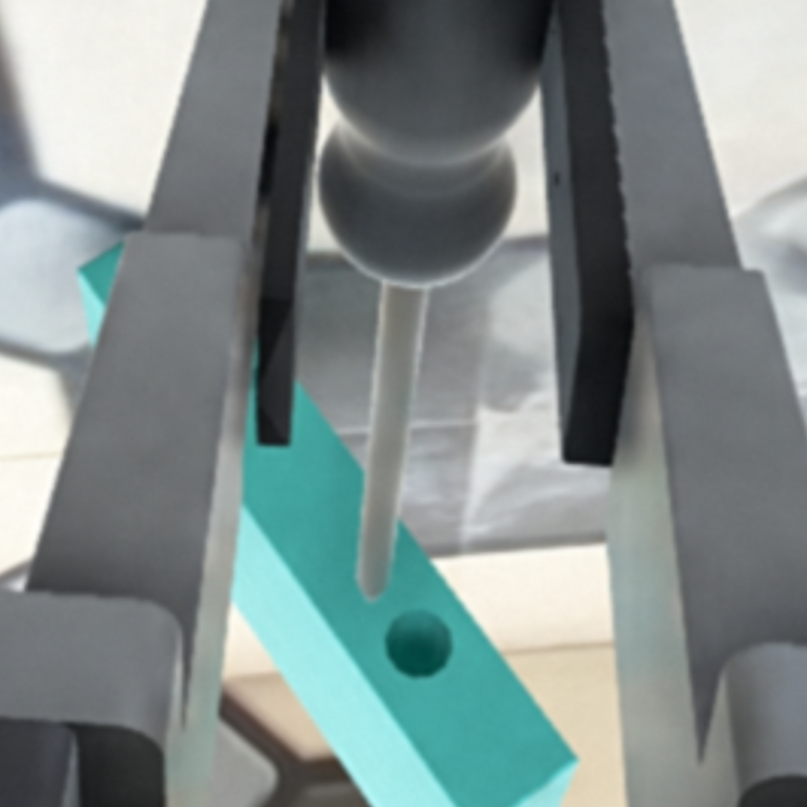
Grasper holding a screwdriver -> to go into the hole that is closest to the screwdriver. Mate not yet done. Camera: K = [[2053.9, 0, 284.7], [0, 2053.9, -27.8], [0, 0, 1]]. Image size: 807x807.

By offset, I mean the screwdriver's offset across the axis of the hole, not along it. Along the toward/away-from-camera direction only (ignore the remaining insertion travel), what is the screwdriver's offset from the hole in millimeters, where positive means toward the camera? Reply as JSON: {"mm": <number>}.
{"mm": -1.8}

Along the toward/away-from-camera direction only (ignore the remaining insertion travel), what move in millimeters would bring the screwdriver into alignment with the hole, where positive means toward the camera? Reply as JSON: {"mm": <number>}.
{"mm": 1.8}

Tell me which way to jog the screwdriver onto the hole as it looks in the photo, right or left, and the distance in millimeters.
Right, 7.0 millimeters
